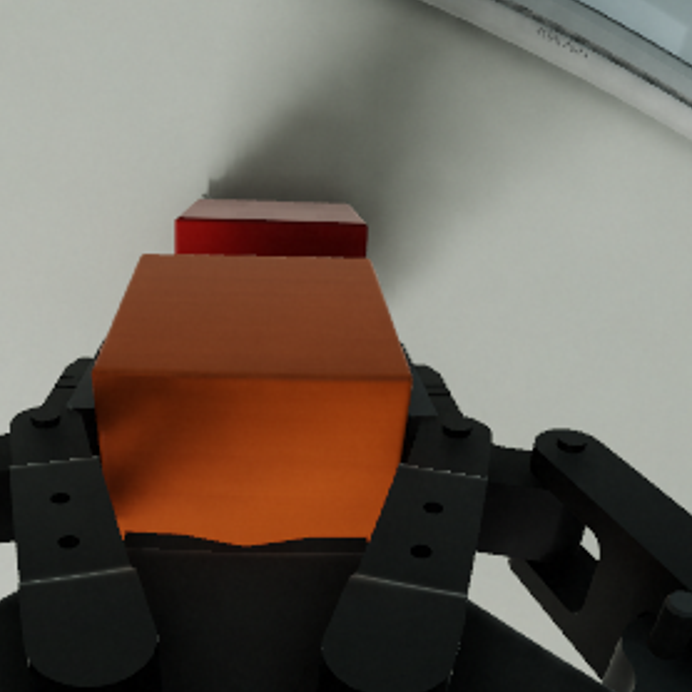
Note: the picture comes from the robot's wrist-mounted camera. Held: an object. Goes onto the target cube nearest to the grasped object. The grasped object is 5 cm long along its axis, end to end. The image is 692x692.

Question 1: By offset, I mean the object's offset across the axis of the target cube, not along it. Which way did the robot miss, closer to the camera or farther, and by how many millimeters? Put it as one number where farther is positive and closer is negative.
+3.1 mm
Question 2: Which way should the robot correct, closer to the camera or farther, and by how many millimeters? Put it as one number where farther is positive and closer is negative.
-3.1 mm
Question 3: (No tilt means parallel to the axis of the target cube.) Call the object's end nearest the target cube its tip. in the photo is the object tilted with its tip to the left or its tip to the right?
left
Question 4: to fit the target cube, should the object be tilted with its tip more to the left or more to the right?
right
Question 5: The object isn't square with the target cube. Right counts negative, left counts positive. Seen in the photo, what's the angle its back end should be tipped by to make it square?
2°
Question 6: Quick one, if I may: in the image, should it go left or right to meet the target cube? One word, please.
right
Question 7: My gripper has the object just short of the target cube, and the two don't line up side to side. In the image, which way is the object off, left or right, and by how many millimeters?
Left, 2.6 mm
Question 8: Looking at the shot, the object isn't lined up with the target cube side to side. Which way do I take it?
Right
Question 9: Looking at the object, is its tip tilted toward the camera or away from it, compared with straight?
toward
